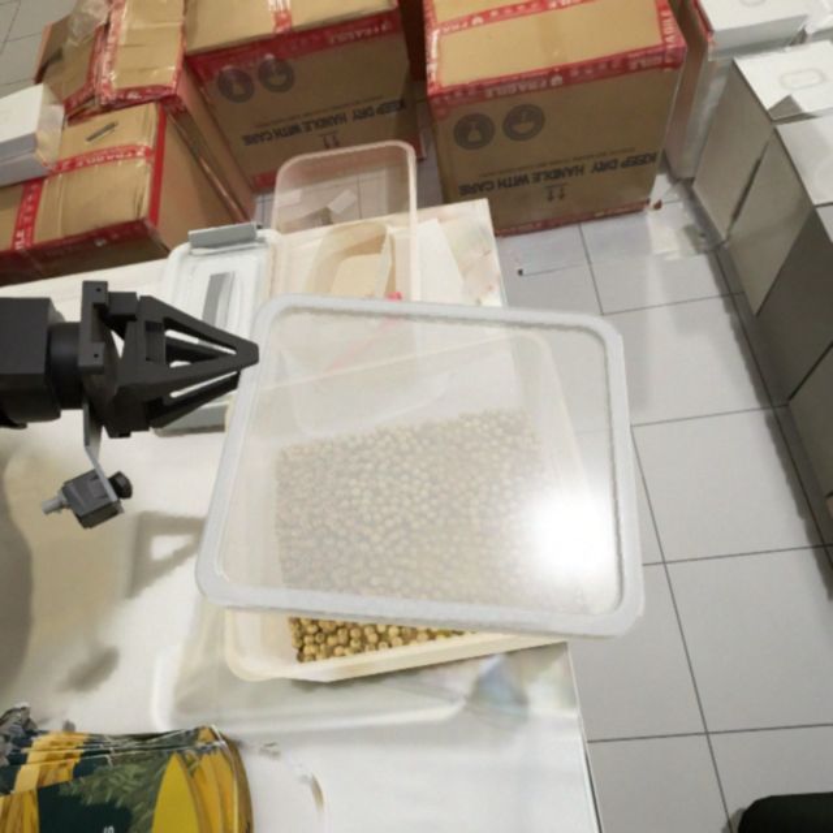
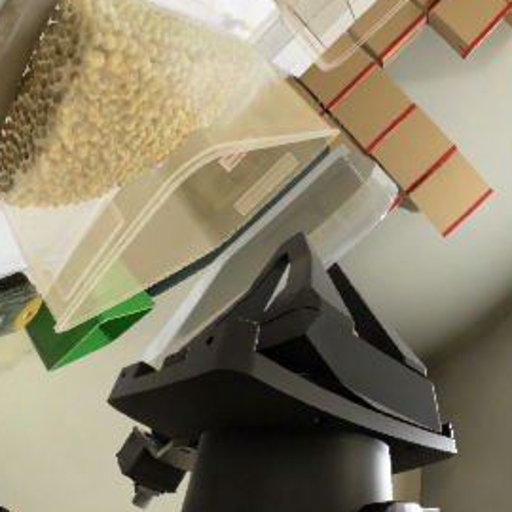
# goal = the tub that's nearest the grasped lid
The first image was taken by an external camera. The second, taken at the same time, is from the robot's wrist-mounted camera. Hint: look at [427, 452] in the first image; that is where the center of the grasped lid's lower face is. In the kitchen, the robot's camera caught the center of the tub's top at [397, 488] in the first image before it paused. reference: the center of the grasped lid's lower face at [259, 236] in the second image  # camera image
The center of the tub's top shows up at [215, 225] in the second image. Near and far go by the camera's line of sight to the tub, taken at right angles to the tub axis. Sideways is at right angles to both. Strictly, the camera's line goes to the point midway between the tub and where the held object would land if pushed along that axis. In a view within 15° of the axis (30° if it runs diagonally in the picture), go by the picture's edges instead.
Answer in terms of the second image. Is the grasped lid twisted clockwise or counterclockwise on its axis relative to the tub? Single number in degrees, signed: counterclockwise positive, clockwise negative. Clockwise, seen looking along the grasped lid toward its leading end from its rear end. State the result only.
-13
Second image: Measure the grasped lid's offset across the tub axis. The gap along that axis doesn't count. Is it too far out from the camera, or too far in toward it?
Too far out from the camera, 17.7 mm.
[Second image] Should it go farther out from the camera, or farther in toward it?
Farther in toward the camera, 17.7 mm.
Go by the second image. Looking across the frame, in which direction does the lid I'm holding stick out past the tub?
To the right.
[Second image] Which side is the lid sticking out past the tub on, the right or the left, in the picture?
right
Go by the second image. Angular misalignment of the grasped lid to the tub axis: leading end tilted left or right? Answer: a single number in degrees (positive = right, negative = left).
-5
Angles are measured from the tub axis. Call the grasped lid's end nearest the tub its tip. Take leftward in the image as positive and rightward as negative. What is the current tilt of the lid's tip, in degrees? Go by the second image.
5°
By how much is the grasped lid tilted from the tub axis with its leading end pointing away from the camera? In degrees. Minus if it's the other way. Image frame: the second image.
-9
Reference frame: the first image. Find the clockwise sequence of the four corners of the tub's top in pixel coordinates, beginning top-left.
[225, 392], [543, 322], [628, 617], [223, 687]
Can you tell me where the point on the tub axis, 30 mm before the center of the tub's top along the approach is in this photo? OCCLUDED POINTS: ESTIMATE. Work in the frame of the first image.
[388, 473]
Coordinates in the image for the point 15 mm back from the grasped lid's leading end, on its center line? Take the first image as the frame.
[428, 443]
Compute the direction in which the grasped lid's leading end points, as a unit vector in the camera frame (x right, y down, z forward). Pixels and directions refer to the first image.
[-0.01, 0.45, 0.89]
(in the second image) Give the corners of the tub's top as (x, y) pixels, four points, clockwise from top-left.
[199, 150], [344, 129], [220, 246], [50, 338]
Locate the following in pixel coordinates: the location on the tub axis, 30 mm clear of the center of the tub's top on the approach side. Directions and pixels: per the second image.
[238, 253]
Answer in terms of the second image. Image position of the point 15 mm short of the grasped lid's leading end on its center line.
[271, 248]
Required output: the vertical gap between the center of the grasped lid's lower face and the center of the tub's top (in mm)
28.7 mm
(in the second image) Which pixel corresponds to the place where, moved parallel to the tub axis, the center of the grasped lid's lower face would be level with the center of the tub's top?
[238, 211]
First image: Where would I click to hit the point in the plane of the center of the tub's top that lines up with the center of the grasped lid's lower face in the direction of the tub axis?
[434, 468]
